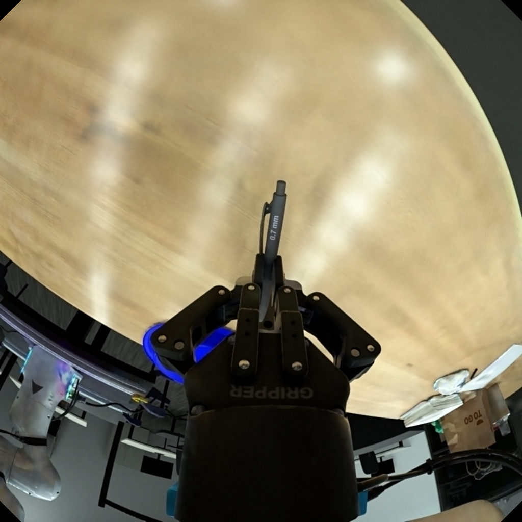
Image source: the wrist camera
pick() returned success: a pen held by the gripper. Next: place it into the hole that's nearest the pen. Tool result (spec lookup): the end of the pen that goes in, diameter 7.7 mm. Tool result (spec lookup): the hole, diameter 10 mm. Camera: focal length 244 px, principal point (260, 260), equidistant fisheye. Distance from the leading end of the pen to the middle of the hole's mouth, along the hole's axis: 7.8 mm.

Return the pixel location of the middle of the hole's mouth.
(267, 324)

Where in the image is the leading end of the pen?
(260, 320)

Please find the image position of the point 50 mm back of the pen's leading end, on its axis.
(265, 282)

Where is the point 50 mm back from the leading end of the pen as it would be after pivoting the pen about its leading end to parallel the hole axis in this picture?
(265, 282)

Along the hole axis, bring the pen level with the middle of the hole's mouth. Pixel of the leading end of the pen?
(259, 325)

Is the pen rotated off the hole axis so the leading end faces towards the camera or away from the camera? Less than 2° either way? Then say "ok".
ok

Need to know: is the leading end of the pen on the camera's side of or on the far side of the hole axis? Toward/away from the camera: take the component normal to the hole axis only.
camera's side

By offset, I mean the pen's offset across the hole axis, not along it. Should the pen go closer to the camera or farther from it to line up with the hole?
Farther
